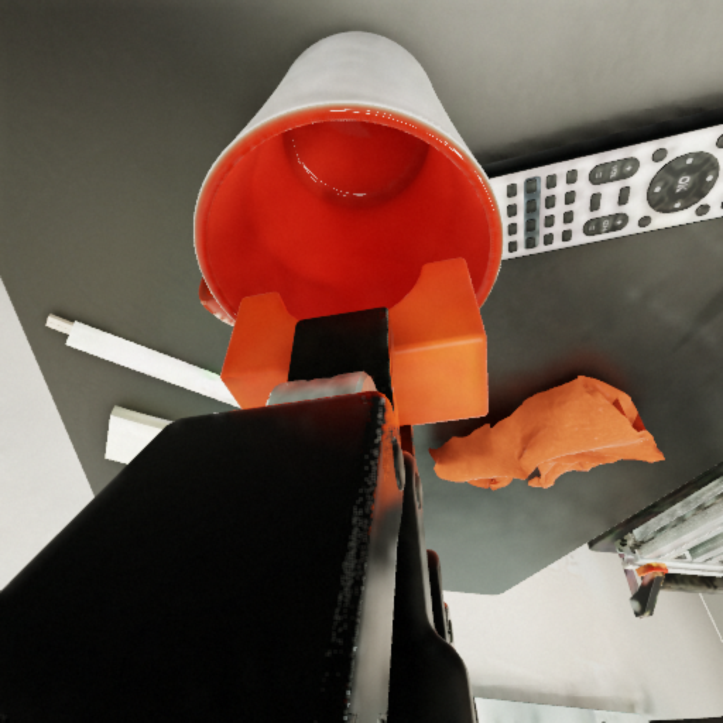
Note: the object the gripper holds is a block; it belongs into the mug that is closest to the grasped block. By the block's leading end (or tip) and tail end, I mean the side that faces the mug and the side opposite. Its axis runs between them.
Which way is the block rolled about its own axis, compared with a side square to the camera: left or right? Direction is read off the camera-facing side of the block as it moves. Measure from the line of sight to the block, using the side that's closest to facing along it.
Left
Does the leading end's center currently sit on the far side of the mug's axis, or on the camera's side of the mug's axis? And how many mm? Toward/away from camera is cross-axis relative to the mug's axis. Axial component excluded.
5.9 mm to the far side
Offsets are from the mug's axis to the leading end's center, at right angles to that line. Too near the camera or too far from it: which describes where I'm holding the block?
Too far from it.
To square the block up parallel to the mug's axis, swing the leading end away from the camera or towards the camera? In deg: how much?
0°
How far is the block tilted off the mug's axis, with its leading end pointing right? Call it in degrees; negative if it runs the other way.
-1
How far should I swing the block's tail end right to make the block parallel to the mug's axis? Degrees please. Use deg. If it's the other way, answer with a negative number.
-1
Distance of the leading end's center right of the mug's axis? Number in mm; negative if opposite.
3.9
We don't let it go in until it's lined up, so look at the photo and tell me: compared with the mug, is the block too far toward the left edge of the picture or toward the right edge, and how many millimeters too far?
Toward the right edge, 3.9 mm
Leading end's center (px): [360, 316]
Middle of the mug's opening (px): [348, 269]
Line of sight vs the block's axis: 42°
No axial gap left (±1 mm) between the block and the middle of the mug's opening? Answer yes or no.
No
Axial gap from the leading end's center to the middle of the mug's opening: 14.3 mm
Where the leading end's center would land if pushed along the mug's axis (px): [361, 285]
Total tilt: 1°
